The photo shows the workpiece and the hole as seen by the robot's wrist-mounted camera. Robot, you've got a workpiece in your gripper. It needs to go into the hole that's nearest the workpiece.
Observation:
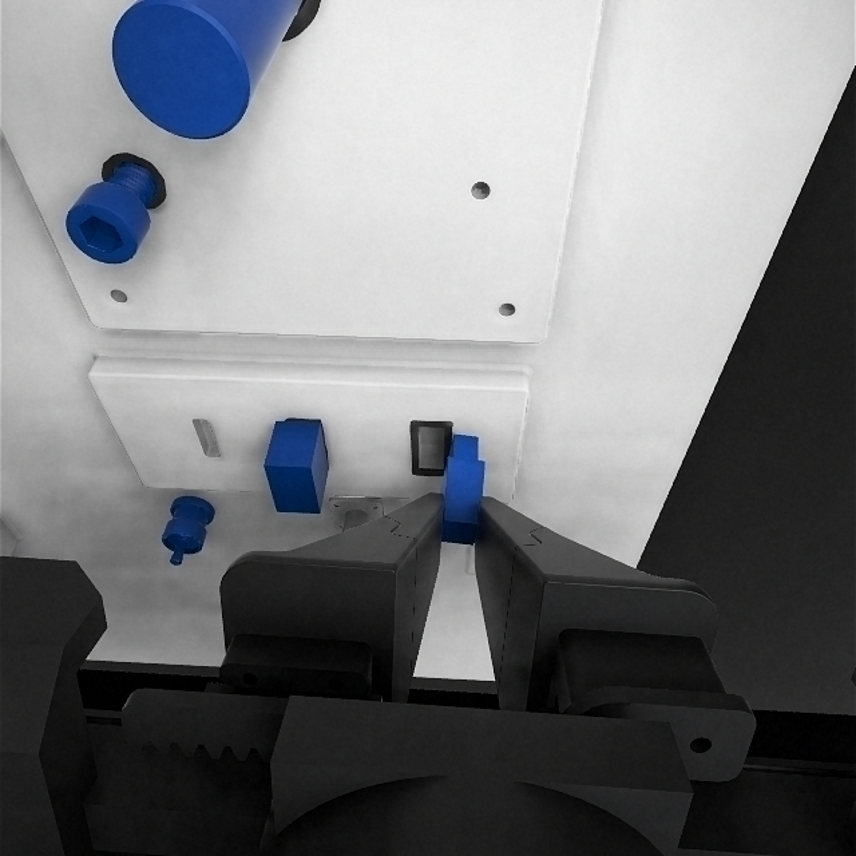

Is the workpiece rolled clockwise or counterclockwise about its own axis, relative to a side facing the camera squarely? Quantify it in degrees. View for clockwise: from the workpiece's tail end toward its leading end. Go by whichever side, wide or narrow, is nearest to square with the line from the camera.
Clockwise, 8.3°
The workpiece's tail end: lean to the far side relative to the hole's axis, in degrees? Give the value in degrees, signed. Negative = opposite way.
-1.2
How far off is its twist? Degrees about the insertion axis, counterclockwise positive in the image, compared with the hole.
-7.2
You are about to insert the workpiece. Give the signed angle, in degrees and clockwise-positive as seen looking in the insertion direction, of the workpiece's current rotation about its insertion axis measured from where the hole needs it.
+7.2°
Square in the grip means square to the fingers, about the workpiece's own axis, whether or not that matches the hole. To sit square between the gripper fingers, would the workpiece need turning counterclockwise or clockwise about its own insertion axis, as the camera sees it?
Counterclockwise
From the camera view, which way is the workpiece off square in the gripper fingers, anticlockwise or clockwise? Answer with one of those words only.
clockwise
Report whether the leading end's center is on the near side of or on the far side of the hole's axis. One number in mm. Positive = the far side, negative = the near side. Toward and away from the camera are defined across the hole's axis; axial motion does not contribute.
-0.4
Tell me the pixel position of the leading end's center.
x=460, y=456
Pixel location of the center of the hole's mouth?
x=431, y=449
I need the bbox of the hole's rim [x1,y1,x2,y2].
[417, 426, 445, 471]
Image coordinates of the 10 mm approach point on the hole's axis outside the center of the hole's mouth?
x=429, y=477
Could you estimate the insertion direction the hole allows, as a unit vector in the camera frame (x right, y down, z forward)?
[0.05, -0.75, 0.66]
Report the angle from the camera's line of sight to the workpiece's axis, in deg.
49.5°
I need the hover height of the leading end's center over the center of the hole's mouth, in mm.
2.3 mm
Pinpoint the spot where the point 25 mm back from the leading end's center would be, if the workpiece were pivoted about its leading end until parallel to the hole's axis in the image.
x=458, y=531
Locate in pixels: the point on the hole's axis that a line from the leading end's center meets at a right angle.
x=430, y=456
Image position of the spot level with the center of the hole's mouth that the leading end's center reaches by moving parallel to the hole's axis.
x=460, y=450
